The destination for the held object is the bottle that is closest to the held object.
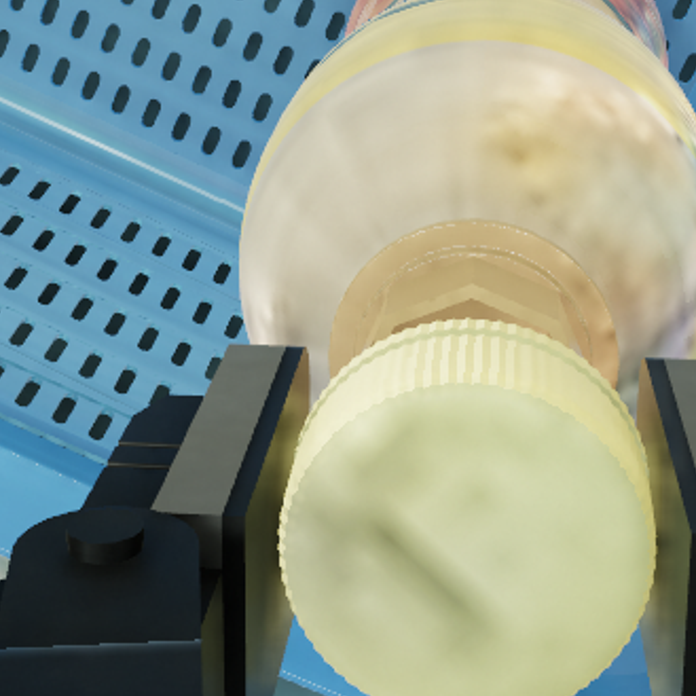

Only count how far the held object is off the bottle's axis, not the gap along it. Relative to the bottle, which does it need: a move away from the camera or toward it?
away
